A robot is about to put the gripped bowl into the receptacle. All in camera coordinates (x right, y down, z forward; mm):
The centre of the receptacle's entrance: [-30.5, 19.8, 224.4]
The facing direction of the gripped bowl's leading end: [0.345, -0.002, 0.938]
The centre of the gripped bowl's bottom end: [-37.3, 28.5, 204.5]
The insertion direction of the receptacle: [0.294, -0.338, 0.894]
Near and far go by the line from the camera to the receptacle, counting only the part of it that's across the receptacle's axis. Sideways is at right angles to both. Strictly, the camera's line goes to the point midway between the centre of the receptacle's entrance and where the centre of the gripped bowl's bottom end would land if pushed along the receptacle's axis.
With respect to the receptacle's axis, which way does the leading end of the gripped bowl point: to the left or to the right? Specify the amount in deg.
16° right
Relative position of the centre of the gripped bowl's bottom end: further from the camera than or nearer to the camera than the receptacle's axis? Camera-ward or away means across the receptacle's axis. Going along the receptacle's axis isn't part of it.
further
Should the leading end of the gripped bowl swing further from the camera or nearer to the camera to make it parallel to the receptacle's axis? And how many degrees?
12° nearer
